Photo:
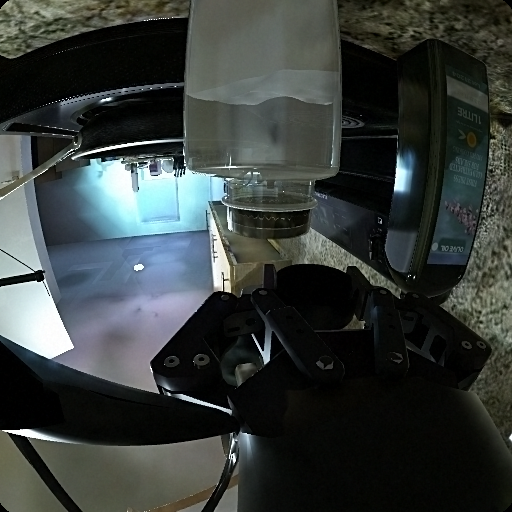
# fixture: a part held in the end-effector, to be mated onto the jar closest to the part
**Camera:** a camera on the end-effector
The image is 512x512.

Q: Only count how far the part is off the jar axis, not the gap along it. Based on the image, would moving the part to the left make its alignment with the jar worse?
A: No

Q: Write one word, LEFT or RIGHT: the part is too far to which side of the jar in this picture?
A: RIGHT

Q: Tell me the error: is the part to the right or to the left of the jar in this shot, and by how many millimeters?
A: To the right, 31.4 millimeters

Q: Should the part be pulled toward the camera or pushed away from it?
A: pushed

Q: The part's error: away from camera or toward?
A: Toward the camera.

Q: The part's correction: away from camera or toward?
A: Away from the camera.
